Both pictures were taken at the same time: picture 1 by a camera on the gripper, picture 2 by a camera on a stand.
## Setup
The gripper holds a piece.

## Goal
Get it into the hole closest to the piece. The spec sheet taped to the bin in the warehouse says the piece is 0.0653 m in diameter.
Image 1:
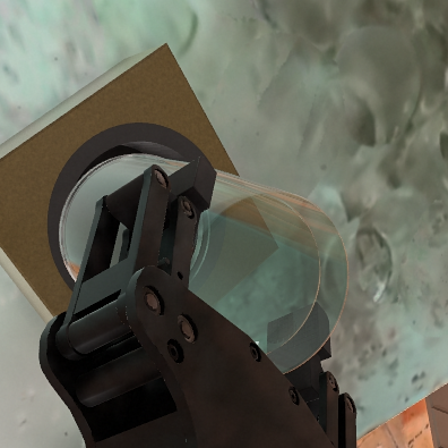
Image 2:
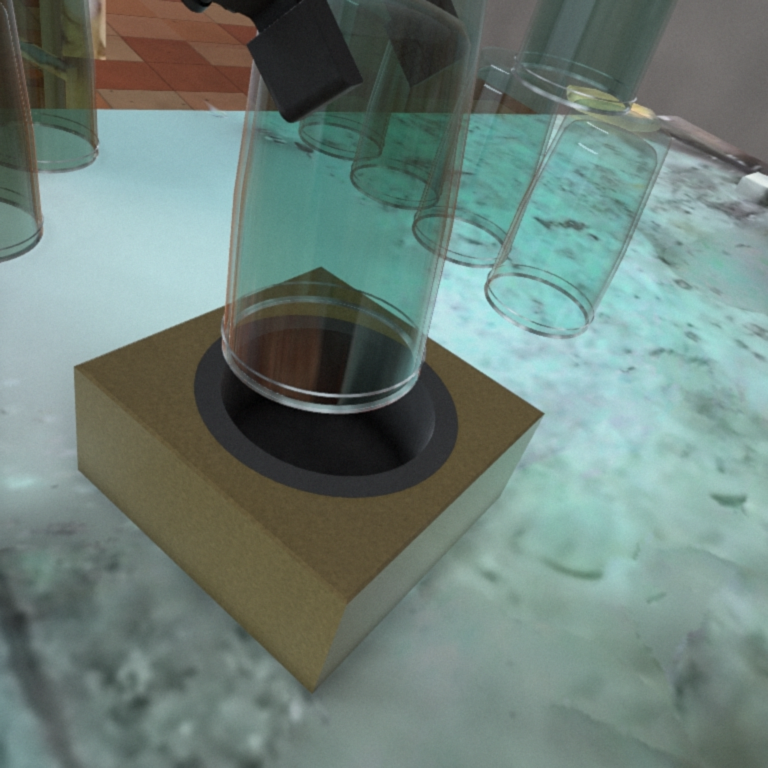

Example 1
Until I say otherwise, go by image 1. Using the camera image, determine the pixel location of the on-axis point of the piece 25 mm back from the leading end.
(155, 240)
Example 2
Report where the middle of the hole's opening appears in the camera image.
(142, 223)
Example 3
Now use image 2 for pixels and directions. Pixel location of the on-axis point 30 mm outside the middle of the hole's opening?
(351, 320)
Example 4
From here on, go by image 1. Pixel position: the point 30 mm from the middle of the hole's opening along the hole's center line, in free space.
(174, 228)
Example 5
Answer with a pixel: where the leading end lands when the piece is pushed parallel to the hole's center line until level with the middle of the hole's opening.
(123, 229)
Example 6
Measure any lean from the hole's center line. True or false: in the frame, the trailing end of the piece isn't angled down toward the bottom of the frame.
False
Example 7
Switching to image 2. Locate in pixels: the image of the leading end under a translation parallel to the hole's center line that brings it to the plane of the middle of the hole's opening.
(317, 375)
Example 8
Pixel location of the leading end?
(323, 351)
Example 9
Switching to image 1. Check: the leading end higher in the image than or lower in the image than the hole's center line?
Lower
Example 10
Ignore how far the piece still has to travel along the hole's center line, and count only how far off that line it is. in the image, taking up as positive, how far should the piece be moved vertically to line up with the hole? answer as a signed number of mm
+4 mm
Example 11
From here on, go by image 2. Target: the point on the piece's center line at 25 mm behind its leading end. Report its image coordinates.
(333, 283)
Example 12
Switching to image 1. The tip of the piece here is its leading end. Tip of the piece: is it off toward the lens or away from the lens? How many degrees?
Away from the lens, 4°
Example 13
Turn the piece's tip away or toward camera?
toward
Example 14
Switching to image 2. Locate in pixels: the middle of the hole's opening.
(331, 394)
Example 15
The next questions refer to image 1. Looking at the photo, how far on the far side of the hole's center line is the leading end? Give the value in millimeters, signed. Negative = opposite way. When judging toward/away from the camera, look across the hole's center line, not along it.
-9
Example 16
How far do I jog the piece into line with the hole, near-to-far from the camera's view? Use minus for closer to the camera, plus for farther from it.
+9 mm
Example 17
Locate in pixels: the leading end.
(133, 231)
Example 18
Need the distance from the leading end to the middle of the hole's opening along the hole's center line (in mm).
11 mm
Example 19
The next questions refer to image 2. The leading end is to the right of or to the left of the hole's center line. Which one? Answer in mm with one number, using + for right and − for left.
-6
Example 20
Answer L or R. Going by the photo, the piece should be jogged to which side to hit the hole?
R
